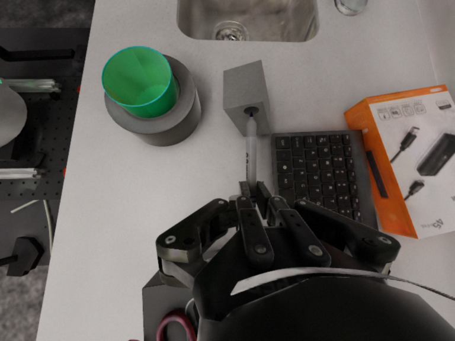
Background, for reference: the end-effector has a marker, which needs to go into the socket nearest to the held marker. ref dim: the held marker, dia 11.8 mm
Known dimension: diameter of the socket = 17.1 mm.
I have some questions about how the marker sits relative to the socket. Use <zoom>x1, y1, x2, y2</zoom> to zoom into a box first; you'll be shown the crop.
<zoom>200, 70, 300, 170</zoom>
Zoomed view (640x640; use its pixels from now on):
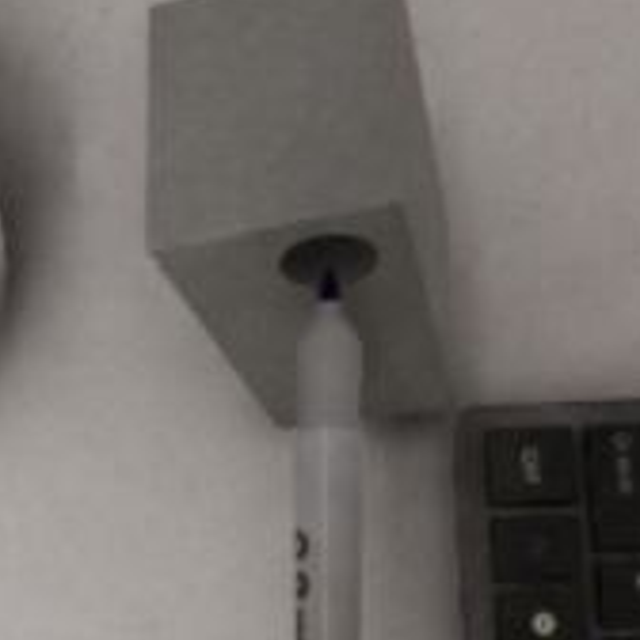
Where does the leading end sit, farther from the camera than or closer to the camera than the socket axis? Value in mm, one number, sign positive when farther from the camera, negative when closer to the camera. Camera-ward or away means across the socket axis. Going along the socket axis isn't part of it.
0
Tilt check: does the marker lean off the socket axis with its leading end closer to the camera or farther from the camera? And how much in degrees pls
7 degrees closer
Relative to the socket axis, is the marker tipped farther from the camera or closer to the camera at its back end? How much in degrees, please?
7 degrees farther
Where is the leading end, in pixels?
[329, 266]
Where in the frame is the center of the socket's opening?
[328, 262]
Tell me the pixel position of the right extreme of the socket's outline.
[379, 258]
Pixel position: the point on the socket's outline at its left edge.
[279, 266]
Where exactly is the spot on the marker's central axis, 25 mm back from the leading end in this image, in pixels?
[328, 408]
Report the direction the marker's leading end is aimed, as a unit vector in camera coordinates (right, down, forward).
[0.01, -1.00, 0.05]
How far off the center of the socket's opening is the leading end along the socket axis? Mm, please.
1 mm
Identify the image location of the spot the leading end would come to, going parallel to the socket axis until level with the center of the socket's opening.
[329, 261]
